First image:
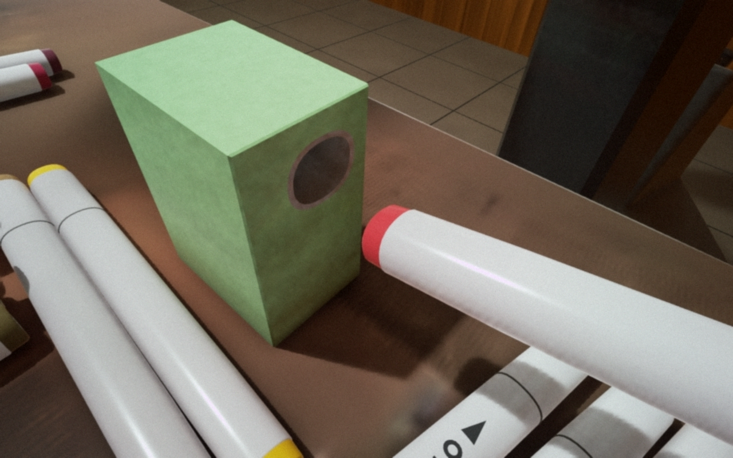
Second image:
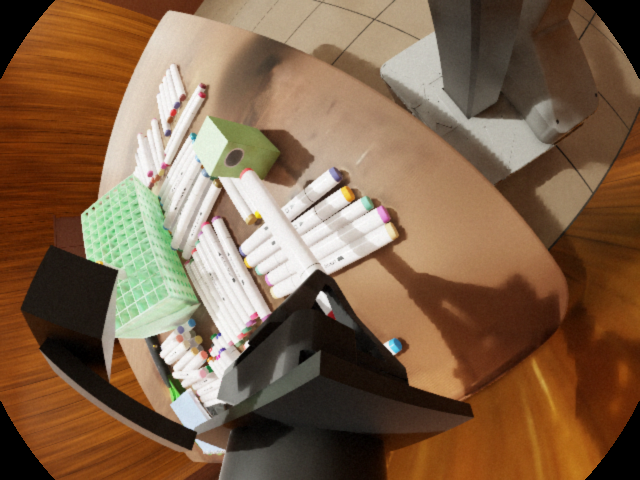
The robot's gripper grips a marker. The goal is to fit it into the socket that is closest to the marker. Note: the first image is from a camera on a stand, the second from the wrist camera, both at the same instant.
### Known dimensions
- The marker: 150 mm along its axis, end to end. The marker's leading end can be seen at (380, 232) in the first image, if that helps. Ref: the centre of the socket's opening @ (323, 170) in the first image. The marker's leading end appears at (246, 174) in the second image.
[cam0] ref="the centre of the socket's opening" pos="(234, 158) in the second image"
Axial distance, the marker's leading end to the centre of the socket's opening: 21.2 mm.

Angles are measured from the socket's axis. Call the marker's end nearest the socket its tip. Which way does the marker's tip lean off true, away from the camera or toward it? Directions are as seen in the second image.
Away
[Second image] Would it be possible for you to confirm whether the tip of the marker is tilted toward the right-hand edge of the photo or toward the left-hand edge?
It is tilted toward the right-hand edge.
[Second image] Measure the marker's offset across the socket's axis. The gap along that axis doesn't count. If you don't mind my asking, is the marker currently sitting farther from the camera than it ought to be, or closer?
farther
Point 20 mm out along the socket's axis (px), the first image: (385, 210)
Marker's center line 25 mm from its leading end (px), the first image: (481, 275)
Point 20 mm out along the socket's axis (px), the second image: (243, 170)
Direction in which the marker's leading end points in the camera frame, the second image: [-0.54, -0.71, 0.45]
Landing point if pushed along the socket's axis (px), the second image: (236, 160)
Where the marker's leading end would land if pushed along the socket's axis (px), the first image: (315, 188)
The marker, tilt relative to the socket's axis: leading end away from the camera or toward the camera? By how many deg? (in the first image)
Away, 6.7°
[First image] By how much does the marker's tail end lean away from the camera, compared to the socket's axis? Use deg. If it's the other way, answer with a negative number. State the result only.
-6.7
